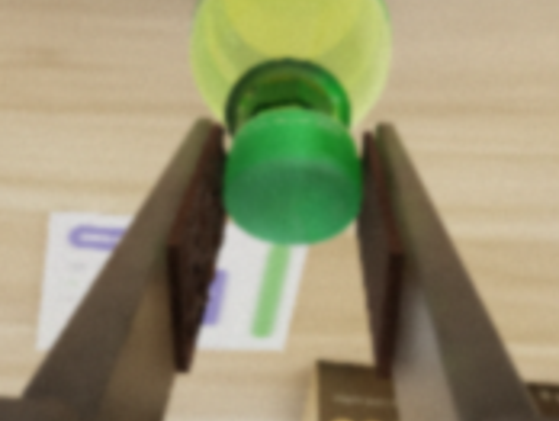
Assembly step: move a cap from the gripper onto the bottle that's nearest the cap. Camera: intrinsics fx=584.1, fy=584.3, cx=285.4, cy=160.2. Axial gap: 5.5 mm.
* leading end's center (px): [293, 156]
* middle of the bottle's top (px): [286, 144]
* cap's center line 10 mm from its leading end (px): [292, 189]
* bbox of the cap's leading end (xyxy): [229, 107, 357, 198]
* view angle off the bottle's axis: 30°
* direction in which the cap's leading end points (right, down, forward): [0.03, -0.71, 0.70]
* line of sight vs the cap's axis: 45°
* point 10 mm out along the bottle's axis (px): [285, 167]
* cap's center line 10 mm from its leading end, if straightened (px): [293, 181]
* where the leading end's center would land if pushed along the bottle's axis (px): [293, 144]
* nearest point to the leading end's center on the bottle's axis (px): [286, 157]

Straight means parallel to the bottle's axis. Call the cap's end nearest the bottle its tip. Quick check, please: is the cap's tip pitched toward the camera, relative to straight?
Yes

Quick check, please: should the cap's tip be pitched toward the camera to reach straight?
No

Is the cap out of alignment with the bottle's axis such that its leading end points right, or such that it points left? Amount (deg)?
0°
